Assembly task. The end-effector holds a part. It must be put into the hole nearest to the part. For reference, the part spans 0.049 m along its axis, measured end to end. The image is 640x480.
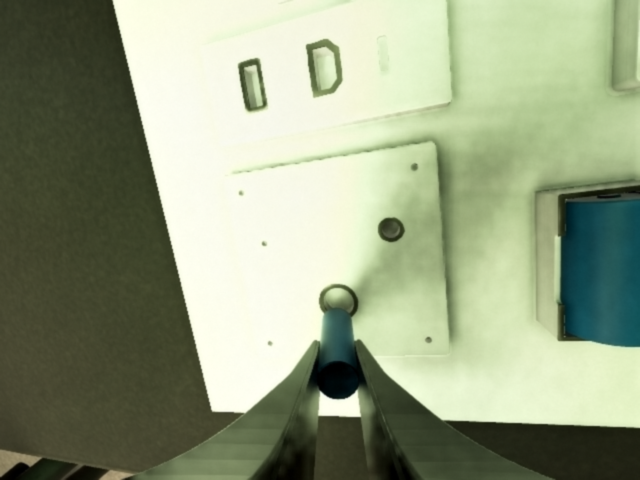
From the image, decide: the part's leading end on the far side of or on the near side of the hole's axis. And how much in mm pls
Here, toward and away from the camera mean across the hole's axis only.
7.5 mm to the far side
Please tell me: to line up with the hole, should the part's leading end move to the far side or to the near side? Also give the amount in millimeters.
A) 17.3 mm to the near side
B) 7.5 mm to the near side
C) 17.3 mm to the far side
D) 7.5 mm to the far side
B
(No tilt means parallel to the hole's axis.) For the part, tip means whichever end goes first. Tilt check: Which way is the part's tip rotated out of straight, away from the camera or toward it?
The tip is rotated 4° away from the camera.
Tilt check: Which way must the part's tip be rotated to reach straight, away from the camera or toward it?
The tip must be rotated 4° toward the camera.
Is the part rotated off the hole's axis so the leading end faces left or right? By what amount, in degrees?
8° left
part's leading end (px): (336, 321)
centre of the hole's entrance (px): (338, 302)
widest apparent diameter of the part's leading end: 30 px
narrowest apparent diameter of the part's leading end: 28 px
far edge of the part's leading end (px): (332, 334)
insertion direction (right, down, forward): [0.20, -0.21, 0.96]
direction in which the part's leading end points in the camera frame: [0.05, -0.18, 0.98]
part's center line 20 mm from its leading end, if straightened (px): (330, 341)
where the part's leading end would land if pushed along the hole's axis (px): (338, 315)
